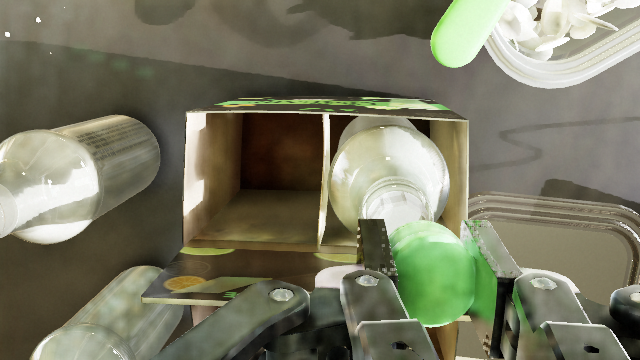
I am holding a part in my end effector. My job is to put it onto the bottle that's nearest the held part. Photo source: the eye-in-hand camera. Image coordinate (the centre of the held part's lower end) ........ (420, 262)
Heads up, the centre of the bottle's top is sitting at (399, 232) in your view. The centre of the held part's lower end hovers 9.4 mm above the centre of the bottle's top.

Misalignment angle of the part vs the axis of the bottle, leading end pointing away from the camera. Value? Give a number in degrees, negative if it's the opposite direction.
+1

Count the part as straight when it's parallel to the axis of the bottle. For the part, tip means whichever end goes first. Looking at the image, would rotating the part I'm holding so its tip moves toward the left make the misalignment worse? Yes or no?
Yes

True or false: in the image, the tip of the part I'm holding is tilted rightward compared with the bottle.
False

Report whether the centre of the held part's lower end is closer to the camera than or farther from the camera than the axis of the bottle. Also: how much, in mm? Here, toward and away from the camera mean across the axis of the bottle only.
7.2 mm farther

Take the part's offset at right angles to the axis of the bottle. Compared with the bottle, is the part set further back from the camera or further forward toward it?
Further back
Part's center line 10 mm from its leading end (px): (426, 273)
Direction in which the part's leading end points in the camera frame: [0.01, -0.17, 0.99]
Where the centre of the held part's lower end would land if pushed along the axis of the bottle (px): (417, 251)
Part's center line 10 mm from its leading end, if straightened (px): (424, 274)
